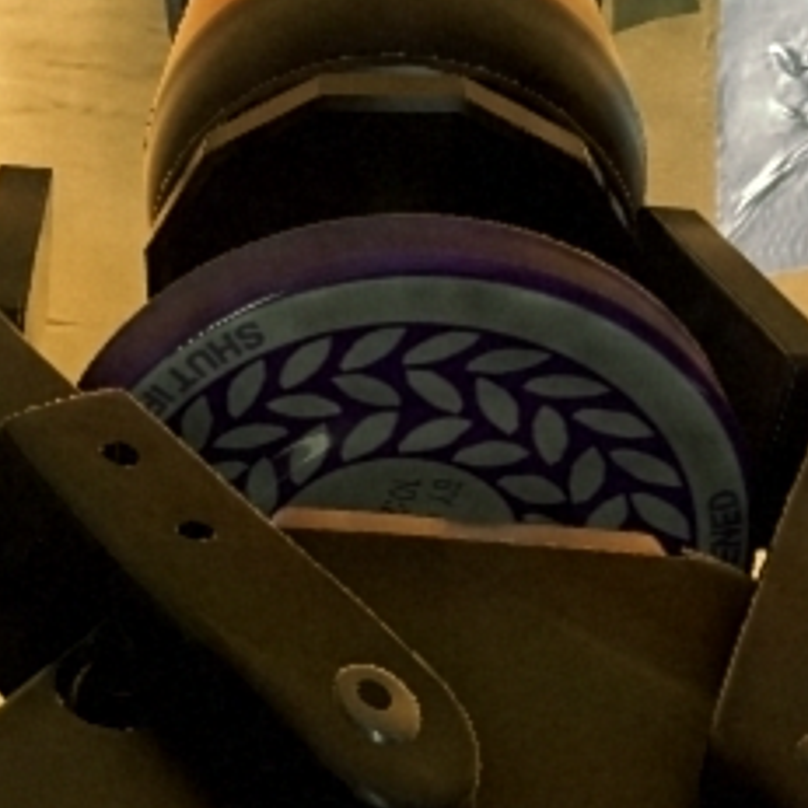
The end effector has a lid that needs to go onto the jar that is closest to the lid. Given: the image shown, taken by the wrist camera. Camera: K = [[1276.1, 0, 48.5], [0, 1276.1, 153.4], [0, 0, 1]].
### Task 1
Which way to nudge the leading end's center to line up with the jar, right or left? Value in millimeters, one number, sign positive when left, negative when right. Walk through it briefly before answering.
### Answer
Leading end at (380, 512), jar at (385, 315)
Gap along the axis ≈ 35.0 mm
Pushed straight on, it lands at (379, 318)
Its miss has a component of 5.9 px left
Scale that way ≈ 8.4 px/mm
Offset = 5.9 / 8.4 = 0.7 mm
Final answer: -0.7
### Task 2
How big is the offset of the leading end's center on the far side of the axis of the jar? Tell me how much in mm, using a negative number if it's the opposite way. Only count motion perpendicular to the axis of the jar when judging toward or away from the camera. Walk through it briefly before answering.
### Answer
Leading end at (380, 512), jar at (385, 315)
Gap along the axis ≈ 35.0 mm
Pushed straight on, it lands at (379, 318)
Its miss has a component of 3.1 px away from the camera
Scale that way ≈ 6.86 px/mm
Offset = 3.1 / 6.86 = 0.5 mm
Final answer: 0.5
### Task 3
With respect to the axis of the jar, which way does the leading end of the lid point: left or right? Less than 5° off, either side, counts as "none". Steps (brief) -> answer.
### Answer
Leading end at (380, 512)
10 mm back along its center line: (398, 584)
If it were straight, that would be at (380, 586)
The difference has a component of 18.3 px right
At about 11.23 px/mm, that's 18.3 / 11.23 = 1.6 mm
Its back end leans asin(1.6 / 10) = 9° that way, so its leading end points left
Final answer: left
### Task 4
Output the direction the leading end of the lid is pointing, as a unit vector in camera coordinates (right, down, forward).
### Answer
[0.07, -0.41, 0.91]
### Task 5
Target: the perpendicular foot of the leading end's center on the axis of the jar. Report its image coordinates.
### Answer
(387, 509)
